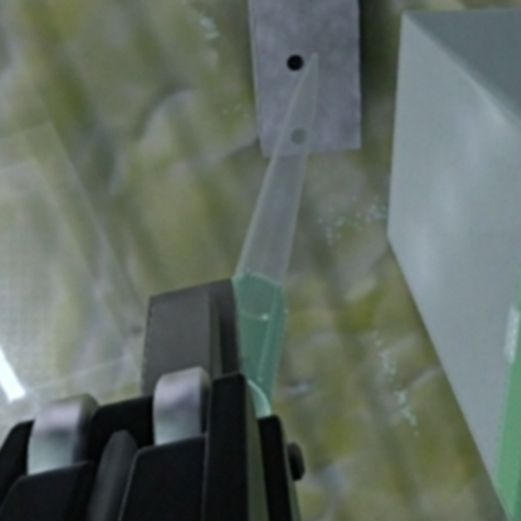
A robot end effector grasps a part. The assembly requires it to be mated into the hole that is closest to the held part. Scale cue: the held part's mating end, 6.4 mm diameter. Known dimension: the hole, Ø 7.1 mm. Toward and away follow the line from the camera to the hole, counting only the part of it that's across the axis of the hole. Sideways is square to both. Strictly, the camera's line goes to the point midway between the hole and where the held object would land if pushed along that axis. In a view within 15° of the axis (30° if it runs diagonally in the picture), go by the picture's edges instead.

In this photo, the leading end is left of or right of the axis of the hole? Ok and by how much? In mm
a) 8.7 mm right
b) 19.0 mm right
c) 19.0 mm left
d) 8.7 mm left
a
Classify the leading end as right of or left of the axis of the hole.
right
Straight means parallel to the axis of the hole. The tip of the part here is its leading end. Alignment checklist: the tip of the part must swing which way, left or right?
left
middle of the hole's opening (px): (295, 62)
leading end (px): (315, 54)
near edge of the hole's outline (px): (291, 55)
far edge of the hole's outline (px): (298, 70)
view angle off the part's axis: 25 degrees
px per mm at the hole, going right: 2.5
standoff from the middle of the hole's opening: 0.3 mm
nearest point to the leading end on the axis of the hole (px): (295, 63)
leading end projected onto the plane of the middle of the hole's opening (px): (315, 54)
